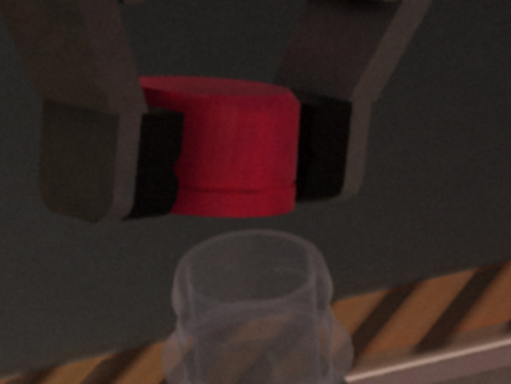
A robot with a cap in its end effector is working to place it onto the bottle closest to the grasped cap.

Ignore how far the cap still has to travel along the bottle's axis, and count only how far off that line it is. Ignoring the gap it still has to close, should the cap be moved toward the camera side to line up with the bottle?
Yes
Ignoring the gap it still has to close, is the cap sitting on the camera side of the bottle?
No
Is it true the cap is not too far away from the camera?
No
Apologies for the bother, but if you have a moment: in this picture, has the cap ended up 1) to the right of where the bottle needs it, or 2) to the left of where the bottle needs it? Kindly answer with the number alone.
2
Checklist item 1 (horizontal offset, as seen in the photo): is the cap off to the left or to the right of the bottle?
Left
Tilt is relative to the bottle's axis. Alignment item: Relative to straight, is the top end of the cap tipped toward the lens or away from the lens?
The top end is tipped 21° away from the lens.
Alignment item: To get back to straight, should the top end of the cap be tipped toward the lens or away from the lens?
The top end should be tipped 21° toward the lens.
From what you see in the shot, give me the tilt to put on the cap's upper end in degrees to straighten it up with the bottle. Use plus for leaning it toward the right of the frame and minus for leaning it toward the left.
-9°
